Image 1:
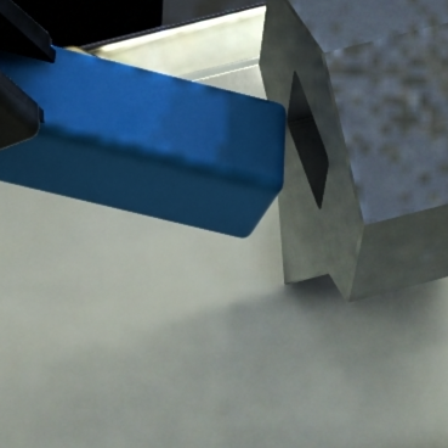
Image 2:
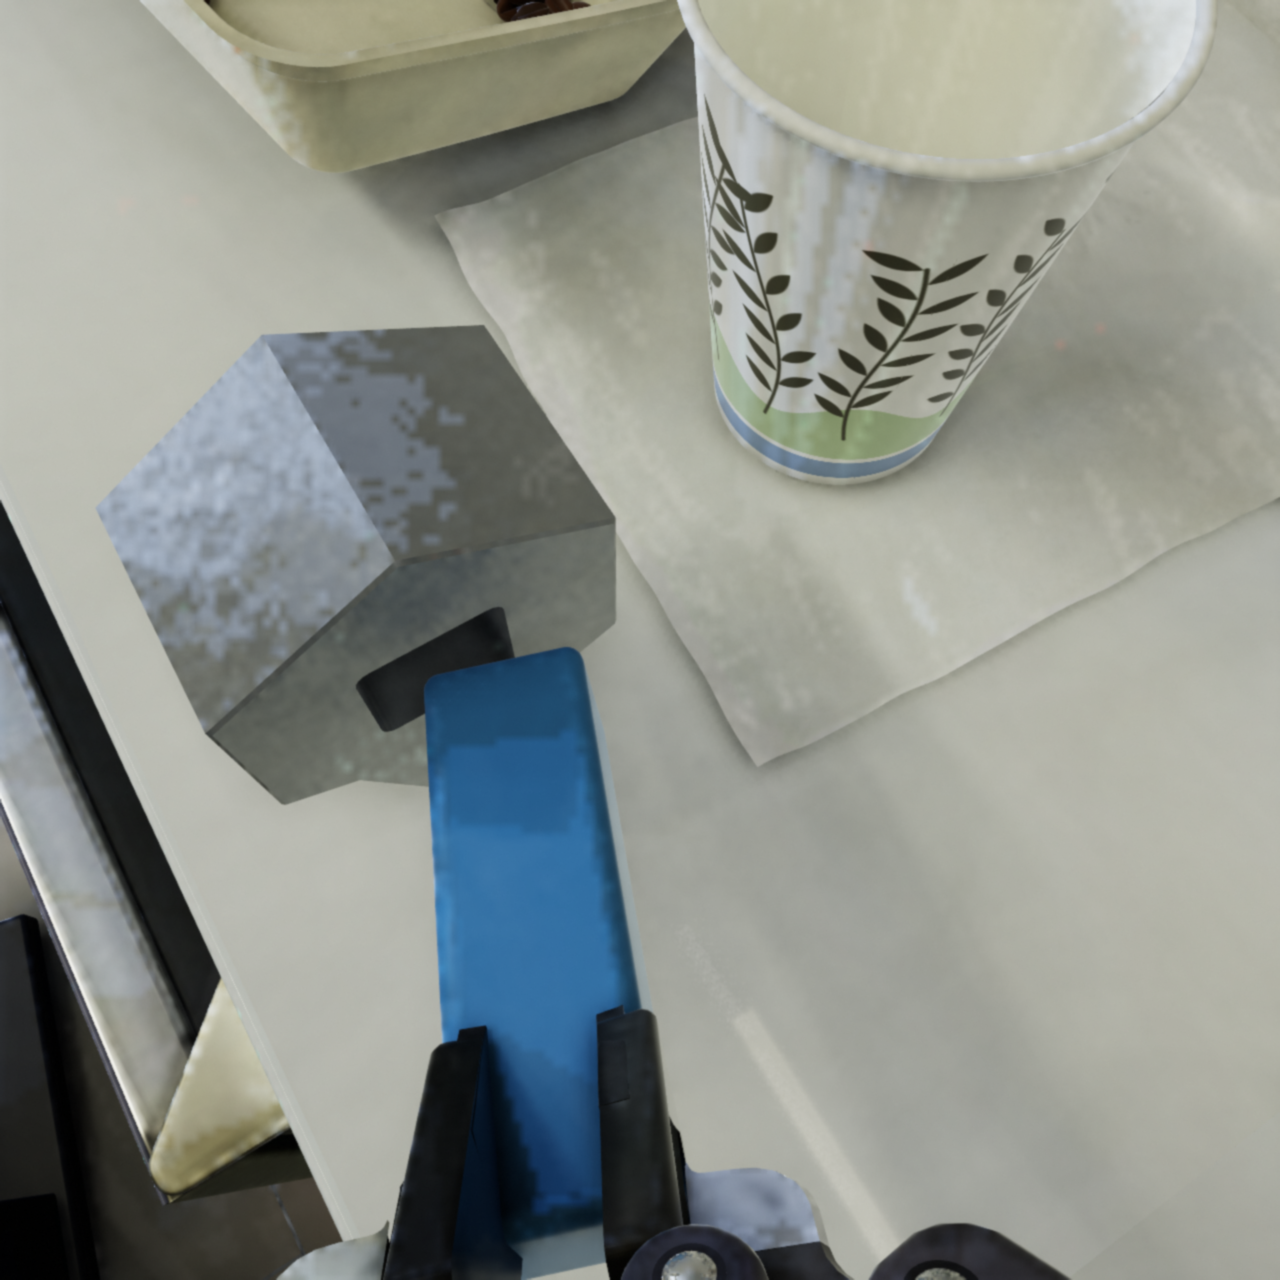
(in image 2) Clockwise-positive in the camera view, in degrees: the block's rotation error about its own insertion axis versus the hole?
-3°
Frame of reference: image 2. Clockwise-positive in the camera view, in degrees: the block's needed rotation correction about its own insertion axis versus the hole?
3°
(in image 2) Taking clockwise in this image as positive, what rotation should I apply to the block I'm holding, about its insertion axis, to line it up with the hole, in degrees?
+3°
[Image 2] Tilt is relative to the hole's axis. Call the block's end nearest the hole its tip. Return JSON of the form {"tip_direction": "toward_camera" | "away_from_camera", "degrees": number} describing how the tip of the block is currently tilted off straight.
{"tip_direction": "away_from_camera", "degrees": 19}
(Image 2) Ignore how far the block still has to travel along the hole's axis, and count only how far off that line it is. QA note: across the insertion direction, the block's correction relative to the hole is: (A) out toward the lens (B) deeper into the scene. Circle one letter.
B
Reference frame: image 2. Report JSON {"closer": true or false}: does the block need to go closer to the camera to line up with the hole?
{"closer": false}
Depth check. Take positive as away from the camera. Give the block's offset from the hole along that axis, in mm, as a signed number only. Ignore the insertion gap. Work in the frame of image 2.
-3.4
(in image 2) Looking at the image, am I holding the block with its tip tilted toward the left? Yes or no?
No
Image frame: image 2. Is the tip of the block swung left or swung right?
It's swung right.
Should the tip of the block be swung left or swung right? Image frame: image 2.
It should be swung left.
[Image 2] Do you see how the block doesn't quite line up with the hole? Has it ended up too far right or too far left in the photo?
It's ended up too far right.
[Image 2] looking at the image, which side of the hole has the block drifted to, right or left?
right
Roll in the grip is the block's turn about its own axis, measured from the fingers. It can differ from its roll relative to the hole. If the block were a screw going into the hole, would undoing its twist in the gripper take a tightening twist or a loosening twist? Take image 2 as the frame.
It would take a tightening twist of 2 degrees.
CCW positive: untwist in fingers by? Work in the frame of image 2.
-2°
